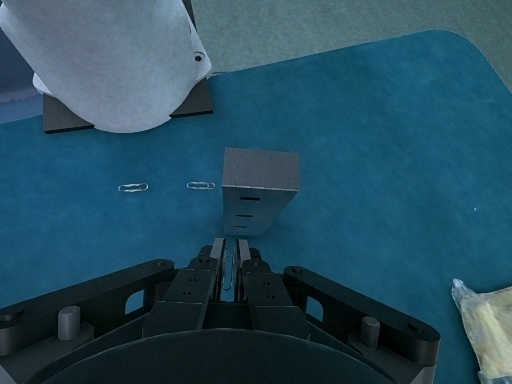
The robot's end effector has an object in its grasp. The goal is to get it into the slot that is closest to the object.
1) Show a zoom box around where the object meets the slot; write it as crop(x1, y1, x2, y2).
crop(190, 190, 290, 290)
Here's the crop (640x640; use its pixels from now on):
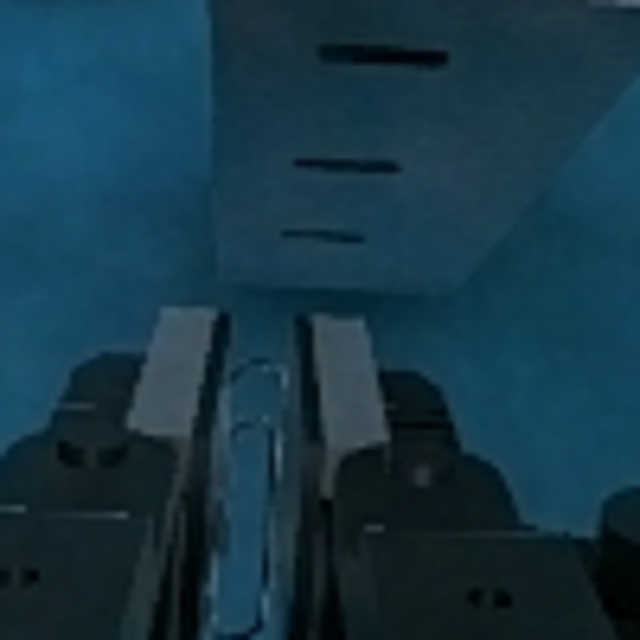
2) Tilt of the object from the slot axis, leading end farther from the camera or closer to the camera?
Farther
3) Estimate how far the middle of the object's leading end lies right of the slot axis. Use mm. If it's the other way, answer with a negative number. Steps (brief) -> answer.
Leading end at (258, 359), slot at (347, 165)
Gap along the axis ≈ 20.7 mm
Pushed straight in, it lands at (271, 161)
Its miss has a component of 75.8 px left
Scale that way ≈ 9.46 px/mm
Offset = 75.8 / 9.46 = 8.0 mm
Answer: -8.0
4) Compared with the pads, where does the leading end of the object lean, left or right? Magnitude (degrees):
0°
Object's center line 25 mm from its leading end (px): (241, 612)
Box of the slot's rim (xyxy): [291, 157, 403, 174]
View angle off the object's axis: 69°
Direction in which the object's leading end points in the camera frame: [0.01, -0.84, 0.54]
